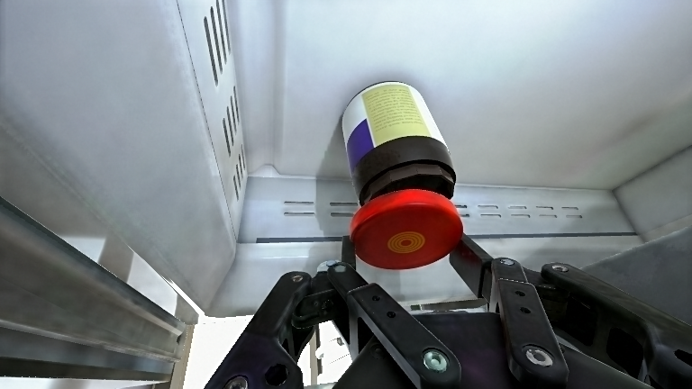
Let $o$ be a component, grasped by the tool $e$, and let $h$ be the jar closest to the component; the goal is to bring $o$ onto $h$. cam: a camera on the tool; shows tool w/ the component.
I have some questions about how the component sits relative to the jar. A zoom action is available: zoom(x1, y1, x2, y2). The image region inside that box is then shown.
zoom(310, 110, 520, 320)
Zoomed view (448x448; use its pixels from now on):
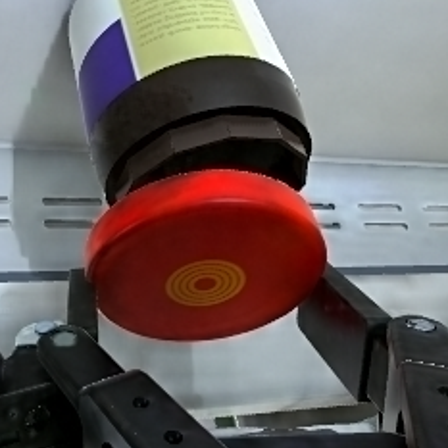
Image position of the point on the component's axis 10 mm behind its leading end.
[204, 281]
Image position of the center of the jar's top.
[212, 197]
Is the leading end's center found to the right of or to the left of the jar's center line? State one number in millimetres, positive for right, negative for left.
-9
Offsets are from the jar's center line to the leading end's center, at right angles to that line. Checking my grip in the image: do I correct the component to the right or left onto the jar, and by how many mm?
Right, 9 mm
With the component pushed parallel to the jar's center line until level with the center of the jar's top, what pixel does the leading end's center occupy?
[183, 200]
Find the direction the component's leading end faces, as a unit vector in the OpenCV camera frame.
[-0.02, -0.70, 0.72]
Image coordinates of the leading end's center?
[197, 251]
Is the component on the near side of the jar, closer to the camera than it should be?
Yes
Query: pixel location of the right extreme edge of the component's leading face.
[316, 224]
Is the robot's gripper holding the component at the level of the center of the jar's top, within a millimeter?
No
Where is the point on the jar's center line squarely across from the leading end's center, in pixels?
[229, 248]
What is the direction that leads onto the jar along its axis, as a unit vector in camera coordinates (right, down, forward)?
[-0.12, -0.81, 0.57]
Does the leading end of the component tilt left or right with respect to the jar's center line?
Right
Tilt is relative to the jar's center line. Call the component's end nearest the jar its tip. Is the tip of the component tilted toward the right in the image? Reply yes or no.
yes
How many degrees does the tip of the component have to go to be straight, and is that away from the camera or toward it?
12°, toward the camera
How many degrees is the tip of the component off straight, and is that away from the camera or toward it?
12°, away from the camera
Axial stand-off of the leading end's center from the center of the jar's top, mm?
17 mm
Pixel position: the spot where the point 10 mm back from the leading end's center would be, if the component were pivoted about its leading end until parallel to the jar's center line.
[207, 284]
